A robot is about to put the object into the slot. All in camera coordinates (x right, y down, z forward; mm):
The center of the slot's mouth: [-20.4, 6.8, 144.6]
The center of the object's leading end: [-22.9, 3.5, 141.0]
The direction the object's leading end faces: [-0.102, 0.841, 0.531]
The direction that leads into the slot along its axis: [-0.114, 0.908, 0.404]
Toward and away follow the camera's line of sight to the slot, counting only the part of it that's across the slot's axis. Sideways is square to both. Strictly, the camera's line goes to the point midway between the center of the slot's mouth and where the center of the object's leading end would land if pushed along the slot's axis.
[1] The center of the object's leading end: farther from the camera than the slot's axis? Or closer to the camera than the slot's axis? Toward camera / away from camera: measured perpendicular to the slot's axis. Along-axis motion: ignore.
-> Closer
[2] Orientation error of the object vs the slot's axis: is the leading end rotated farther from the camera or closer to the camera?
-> Farther
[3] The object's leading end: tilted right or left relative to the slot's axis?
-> Right
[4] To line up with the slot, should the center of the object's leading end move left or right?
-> Right
